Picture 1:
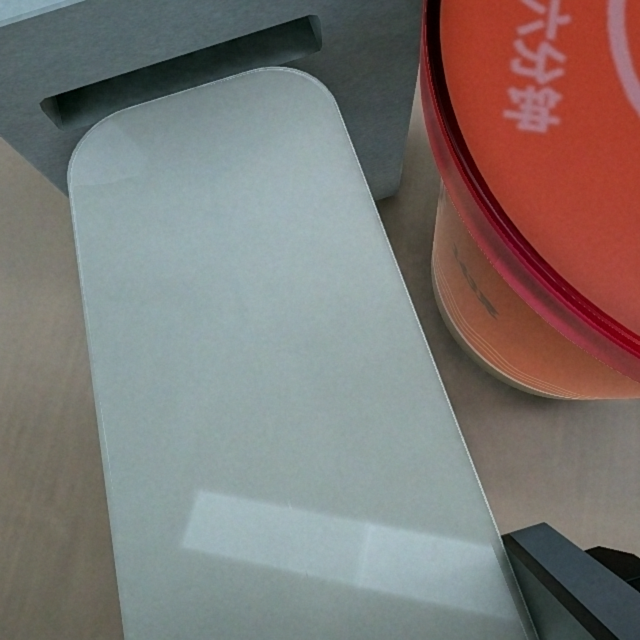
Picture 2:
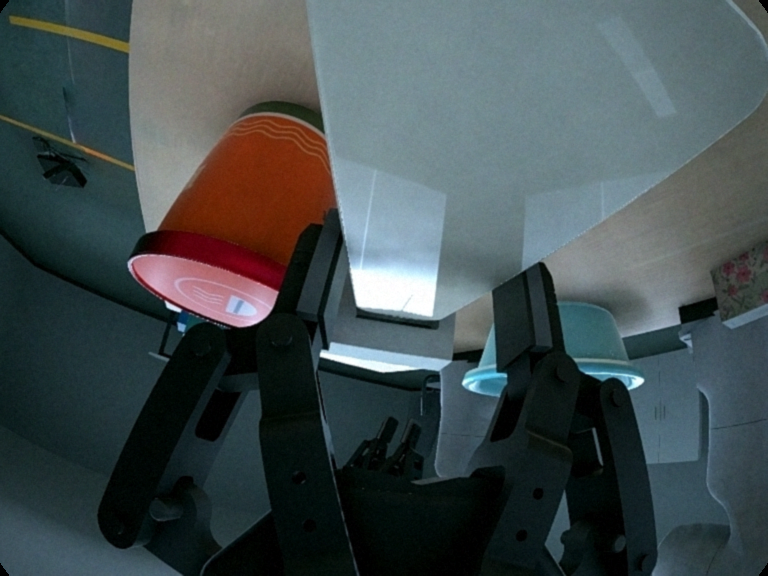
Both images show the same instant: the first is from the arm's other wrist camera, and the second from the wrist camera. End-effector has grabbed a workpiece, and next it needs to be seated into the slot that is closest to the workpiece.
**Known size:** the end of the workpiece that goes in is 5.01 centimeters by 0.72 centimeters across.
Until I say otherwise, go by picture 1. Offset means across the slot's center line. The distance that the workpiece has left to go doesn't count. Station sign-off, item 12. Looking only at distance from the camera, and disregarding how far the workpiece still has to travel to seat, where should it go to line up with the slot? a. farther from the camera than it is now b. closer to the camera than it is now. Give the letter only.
b
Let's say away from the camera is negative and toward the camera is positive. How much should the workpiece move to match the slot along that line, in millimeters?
+2 mm
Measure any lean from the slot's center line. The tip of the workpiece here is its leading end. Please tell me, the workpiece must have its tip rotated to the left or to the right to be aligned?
To the left.
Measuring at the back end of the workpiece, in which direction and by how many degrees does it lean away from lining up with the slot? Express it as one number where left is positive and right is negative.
+2°
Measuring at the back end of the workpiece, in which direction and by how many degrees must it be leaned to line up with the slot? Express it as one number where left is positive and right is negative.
-2°
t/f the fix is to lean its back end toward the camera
false
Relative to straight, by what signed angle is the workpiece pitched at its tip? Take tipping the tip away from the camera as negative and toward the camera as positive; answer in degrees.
-10°
